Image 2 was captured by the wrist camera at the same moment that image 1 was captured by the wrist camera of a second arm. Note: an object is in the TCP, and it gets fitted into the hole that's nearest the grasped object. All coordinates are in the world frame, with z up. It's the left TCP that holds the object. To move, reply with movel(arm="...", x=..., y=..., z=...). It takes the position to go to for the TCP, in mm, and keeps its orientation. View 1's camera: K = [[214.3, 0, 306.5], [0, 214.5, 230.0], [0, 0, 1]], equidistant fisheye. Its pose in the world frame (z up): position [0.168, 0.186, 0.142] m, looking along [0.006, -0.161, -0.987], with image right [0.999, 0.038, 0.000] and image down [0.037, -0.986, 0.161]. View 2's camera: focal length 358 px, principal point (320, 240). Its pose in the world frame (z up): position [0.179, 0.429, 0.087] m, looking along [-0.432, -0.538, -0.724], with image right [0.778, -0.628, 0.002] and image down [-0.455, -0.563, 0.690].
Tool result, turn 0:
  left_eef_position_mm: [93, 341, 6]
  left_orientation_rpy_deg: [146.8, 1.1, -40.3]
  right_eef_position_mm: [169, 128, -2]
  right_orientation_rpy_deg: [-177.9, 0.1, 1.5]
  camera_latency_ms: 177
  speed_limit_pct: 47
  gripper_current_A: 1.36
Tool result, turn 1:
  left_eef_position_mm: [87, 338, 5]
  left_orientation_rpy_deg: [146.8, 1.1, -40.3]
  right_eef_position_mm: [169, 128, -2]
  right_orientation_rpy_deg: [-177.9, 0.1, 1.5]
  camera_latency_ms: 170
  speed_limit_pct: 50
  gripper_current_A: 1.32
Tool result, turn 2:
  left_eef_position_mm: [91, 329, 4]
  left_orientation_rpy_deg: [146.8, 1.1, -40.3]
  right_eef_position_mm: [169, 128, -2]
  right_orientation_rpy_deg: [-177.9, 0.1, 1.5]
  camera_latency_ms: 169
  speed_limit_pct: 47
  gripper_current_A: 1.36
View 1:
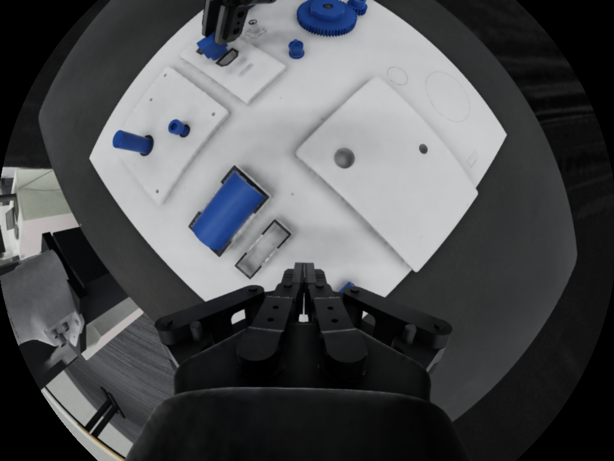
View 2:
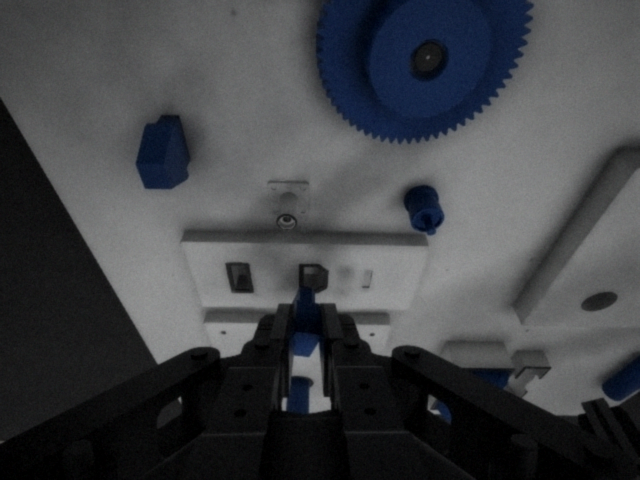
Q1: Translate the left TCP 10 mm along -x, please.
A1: movel(arm="left", x=81, y=329, z=4)
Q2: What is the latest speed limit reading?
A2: 47%
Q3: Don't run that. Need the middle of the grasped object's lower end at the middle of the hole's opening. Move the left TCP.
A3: movel(arm="left", x=97, y=329, z=-4)
